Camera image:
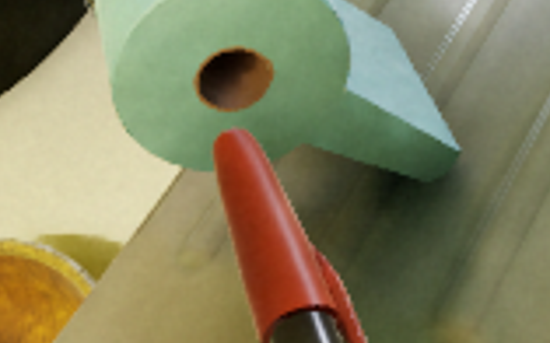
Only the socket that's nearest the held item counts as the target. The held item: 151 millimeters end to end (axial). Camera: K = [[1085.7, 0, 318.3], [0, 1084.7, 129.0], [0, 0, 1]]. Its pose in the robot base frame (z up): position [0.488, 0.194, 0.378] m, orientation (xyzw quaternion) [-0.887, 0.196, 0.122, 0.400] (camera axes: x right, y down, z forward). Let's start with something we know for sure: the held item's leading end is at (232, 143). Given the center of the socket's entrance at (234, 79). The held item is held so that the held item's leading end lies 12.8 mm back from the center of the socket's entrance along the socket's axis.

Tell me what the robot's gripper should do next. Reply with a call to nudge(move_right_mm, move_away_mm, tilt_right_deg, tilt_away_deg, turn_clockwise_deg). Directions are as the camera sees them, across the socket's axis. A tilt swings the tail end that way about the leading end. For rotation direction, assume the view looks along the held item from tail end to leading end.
nudge(3.3, -1.7, -2, -4, 0)

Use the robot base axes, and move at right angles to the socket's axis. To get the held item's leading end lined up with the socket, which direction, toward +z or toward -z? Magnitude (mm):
+z, 1.0 mm

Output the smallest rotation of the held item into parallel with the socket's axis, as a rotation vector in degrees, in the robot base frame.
[-5, 0, -1]

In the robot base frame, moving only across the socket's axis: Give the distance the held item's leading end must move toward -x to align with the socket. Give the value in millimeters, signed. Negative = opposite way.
-3.6

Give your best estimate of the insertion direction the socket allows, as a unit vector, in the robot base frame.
[0.00, 1.00, 0.00]

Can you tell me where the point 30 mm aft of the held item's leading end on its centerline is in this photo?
(287, 292)

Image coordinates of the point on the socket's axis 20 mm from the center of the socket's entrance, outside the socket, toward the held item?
(261, 157)

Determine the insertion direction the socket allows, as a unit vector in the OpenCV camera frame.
[-0.25, -0.60, 0.76]

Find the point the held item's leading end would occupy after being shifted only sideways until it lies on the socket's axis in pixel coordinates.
(251, 127)

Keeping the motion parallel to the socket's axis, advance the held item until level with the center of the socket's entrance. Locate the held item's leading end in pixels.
(217, 94)

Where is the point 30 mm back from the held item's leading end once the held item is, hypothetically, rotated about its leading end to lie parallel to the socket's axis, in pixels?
(276, 283)
